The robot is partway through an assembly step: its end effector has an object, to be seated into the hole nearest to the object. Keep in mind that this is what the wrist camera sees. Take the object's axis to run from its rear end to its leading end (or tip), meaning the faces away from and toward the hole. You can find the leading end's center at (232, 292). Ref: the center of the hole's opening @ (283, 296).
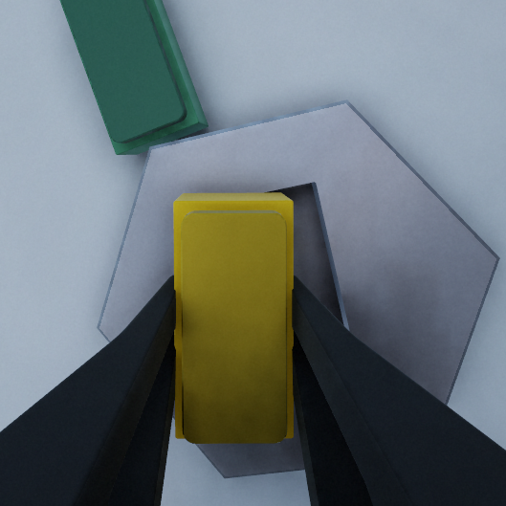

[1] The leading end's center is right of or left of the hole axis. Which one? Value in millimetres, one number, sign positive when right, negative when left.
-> -16.2
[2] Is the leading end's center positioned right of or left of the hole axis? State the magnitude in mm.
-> 16.2 mm left
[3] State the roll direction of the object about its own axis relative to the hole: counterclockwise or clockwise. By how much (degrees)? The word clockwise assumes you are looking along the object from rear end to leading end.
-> 13 degrees clockwise
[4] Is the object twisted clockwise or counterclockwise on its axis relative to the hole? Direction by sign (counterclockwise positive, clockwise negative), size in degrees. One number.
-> -13
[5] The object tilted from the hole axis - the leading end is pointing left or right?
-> left
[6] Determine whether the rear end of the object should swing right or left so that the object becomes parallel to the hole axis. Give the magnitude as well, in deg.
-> 7 degrees left
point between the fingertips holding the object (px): (232, 291)
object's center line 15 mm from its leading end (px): (233, 313)
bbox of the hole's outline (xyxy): [207, 181, 363, 406]
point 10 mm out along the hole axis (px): (285, 310)
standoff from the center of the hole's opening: 2.3 mm
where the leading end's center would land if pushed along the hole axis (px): (233, 289)
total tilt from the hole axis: 7 degrees
